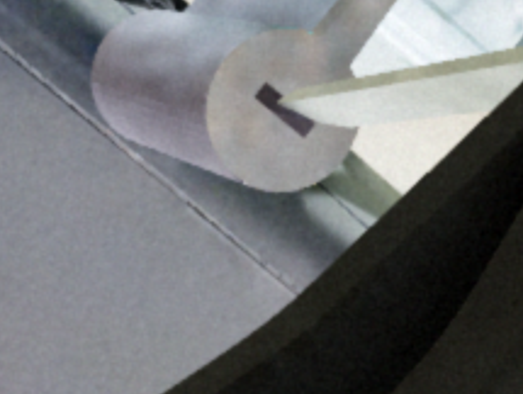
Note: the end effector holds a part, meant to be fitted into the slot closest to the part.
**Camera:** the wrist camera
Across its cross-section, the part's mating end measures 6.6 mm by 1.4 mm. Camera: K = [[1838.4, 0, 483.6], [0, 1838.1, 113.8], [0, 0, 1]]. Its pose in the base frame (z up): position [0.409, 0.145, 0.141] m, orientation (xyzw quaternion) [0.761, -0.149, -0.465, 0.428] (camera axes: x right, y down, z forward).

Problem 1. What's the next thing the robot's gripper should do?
Tilt the part's rear end 7 degrees toward the bottom of the picture and 4 degrees further from the camera, pivoting on its leading end. Twist it 14 degrees clockwise, as seen from its rear end. Then guide it straight in.

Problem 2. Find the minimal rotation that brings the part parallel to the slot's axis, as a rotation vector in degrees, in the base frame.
[1, -5, -6]

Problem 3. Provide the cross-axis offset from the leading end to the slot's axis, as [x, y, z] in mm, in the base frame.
[0.0, 0.3, 0.4]

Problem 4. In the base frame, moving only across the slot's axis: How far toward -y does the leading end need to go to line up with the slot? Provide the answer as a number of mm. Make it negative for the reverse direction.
0

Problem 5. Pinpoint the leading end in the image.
(299, 111)

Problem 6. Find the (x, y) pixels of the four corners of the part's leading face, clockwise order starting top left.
(277, 99), (323, 120), (321, 124), (275, 103)

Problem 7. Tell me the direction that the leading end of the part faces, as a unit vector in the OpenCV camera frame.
[-0.40, 0.05, 0.91]

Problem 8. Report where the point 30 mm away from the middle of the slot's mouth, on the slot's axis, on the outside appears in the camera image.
(394, 138)

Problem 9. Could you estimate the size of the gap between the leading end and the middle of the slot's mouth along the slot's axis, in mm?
3

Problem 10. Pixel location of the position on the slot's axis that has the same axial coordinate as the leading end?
(295, 113)

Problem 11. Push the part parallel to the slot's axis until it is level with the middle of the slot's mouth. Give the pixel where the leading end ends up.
(289, 109)

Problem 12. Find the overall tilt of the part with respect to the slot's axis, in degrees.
8
